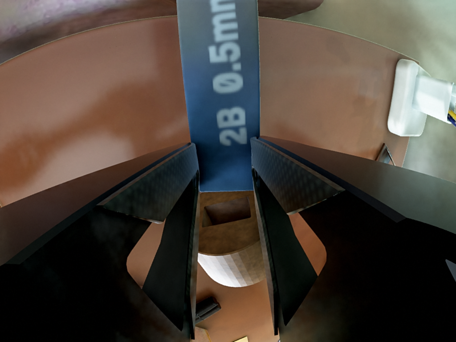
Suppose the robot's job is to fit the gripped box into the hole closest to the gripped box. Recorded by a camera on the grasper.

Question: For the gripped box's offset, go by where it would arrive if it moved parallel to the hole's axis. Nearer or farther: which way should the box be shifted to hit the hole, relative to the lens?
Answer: Farther
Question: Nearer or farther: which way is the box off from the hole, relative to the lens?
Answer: Nearer
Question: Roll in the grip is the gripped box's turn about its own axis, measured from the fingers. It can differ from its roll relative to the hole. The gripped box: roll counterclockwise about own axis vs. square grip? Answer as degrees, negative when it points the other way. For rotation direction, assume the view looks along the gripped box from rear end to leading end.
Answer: -2.0
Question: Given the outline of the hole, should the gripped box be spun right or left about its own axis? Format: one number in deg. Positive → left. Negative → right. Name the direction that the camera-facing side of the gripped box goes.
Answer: -0.7
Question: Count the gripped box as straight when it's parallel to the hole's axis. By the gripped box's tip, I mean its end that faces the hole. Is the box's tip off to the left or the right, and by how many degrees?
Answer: The left, 14.1°
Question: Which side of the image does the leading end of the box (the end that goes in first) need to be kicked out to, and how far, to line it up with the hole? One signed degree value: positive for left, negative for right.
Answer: -14.1°
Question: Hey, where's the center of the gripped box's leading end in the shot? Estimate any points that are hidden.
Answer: (228, 181)
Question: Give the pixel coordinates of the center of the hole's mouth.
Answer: (225, 211)
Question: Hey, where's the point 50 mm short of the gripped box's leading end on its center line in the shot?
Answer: (220, 49)
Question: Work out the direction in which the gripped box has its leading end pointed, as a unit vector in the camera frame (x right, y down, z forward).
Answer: [0.05, 0.85, 0.52]
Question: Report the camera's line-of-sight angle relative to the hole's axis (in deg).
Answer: 48.1°
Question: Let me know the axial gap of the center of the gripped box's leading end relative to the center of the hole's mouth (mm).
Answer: 19.9 mm
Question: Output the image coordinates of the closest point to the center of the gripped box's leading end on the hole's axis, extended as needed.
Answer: (212, 179)
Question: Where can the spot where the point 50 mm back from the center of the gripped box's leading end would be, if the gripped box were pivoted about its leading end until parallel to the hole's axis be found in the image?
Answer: (182, 58)
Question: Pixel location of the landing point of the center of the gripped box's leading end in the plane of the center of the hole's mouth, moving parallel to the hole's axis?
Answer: (241, 214)
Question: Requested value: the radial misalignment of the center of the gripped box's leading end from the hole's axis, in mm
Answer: 8.5 mm
